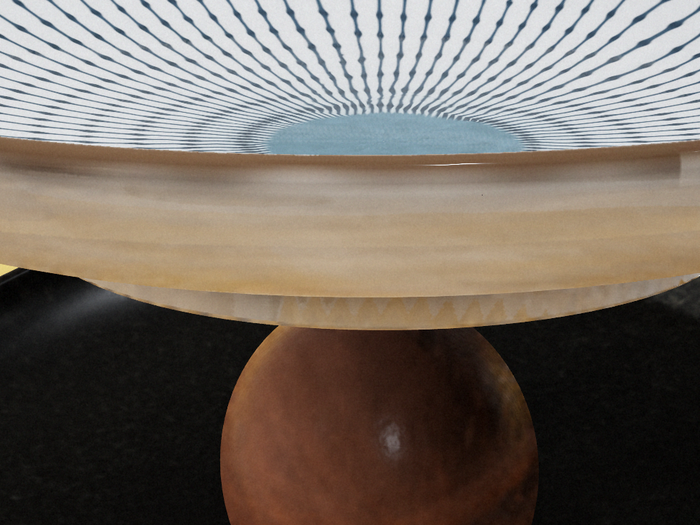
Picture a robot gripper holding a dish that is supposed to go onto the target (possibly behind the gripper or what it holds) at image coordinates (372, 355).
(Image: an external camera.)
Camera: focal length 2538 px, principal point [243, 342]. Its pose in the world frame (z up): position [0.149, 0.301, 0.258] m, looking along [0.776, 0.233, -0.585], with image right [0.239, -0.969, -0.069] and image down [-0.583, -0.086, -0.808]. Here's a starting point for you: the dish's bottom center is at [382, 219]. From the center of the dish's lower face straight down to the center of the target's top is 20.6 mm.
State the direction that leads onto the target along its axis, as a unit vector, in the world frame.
[0.00, 0.00, -1.00]

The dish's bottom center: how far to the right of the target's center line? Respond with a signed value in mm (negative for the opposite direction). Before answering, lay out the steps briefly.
Bottom at [382, 219], target at [372, 355]
Gap along the axis ≈ 20.6 mm
Pushed straight on, it lands at [388, 353]
Its miss has a component of 16.1 px right
Scale that way ≈ 7.81 px/mm
Offset = 16.1 / 7.81 = 2.1 mm
Answer: 2.1

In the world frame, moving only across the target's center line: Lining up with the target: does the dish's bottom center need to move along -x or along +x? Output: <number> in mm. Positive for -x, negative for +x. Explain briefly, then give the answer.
Move right ≈ -2.1 mm, along [0.22, -0.97, 0.00]
Move to the far side ≈ -0.2 mm, along [0.97, 0.22, 0.00]
x: -2.1 × 0.22 + -0.2 × 0.97 = -0.7 mm
Answer: 0.7

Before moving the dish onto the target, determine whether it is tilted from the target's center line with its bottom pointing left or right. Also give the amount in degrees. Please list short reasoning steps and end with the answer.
Bottom at [382, 219]
20 mm back along its center line: [386, 60]
If it were straight, that would be at [376, 78]
The difference has a component of 11.1 px right
At about 8.36 px/mm, that's 11.1 / 8.36 = 1.3 mm
Its upper end leans asin(1.3 / 20) = 4° that way, so its bottom points left
Answer: 4° left

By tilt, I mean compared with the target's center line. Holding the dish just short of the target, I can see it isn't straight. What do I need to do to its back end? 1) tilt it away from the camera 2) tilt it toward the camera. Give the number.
2

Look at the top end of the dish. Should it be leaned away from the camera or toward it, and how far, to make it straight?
Toward the camera, 16 degrees

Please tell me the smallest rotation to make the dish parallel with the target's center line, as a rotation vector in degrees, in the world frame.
[0, -17, 0]

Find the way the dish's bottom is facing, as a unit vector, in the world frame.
[-0.29, 0.00, -0.96]
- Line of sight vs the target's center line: 54°
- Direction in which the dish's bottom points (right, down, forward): [0.00, 0.94, 0.34]
